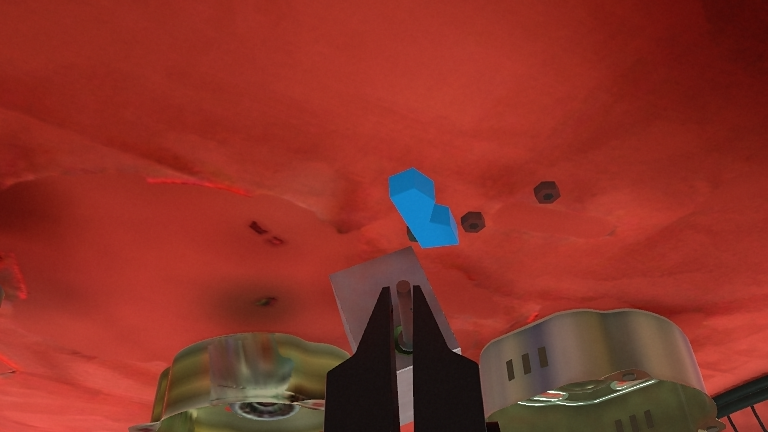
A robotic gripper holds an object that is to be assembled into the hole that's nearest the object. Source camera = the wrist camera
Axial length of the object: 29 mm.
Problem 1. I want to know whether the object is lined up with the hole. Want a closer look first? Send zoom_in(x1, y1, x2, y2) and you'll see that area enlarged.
zoom_in(360, 260, 490, 390)
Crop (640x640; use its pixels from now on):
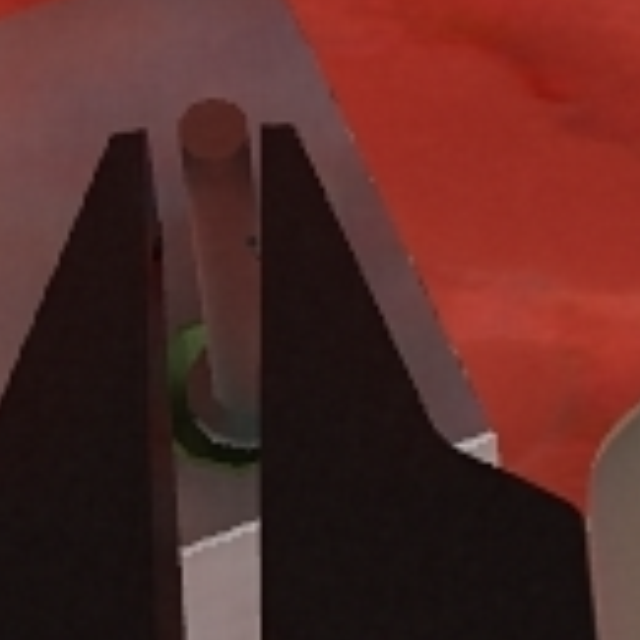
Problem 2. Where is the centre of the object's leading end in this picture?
[247, 406]
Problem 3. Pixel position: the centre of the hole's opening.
[235, 390]
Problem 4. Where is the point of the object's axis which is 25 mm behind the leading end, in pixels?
[217, 168]
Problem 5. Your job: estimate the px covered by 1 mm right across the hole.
18.6
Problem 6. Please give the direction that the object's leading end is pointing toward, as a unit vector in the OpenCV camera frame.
[0.08, 0.59, 0.81]
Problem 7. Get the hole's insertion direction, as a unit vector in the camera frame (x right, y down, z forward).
[0.10, 0.60, 0.79]
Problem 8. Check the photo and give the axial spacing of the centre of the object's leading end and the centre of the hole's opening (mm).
2.4 mm
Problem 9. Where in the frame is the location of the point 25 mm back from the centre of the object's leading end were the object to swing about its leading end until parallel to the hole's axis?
[208, 158]
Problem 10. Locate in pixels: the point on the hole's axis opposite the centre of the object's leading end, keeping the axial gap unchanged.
[232, 369]
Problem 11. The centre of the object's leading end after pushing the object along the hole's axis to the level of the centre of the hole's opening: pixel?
[251, 427]
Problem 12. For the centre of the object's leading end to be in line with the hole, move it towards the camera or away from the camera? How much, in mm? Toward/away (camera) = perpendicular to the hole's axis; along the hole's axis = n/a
Away, 2.4 mm
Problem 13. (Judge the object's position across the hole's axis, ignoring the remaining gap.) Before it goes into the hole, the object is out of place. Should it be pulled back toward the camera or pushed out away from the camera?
Pushed out
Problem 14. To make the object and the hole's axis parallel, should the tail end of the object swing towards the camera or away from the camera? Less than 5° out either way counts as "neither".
neither
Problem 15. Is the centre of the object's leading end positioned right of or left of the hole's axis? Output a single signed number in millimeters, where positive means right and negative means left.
0.5
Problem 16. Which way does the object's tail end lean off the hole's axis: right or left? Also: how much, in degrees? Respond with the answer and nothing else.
Right, 1°
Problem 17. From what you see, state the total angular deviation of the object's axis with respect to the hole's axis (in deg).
2°
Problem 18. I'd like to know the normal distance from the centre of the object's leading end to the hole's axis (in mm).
2.4 mm
